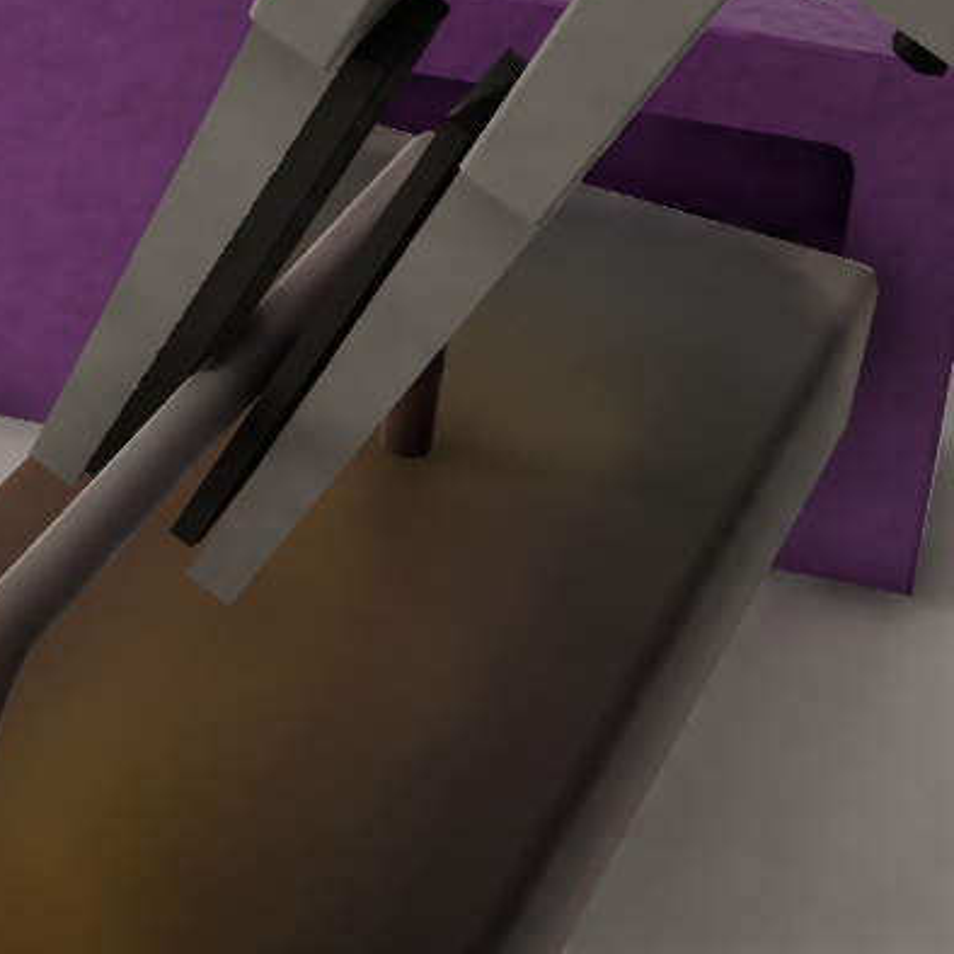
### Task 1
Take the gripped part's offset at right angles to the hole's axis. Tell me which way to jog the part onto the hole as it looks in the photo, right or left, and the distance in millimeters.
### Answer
Left, 7 millimeters
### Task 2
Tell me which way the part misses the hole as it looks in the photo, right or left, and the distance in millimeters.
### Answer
Right, 7 millimeters
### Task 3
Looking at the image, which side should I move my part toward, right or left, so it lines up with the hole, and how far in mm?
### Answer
Left, 7 mm
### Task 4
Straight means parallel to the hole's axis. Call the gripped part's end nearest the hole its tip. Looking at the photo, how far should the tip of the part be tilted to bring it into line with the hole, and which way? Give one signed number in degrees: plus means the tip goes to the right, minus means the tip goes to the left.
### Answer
-8°
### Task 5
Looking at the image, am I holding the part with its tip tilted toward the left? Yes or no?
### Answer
No
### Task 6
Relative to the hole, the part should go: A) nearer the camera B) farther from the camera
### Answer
A
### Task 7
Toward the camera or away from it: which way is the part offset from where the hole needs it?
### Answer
Away
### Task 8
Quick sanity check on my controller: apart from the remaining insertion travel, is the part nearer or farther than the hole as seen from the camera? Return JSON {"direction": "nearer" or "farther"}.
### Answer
{"direction": "farther"}
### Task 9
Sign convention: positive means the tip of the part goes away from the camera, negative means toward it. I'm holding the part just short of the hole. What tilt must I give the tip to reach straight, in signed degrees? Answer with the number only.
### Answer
-6
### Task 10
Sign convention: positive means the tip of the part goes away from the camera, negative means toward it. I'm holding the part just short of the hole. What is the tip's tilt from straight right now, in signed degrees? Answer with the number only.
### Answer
6
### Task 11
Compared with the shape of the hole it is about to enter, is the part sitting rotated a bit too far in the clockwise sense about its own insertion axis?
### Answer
Yes
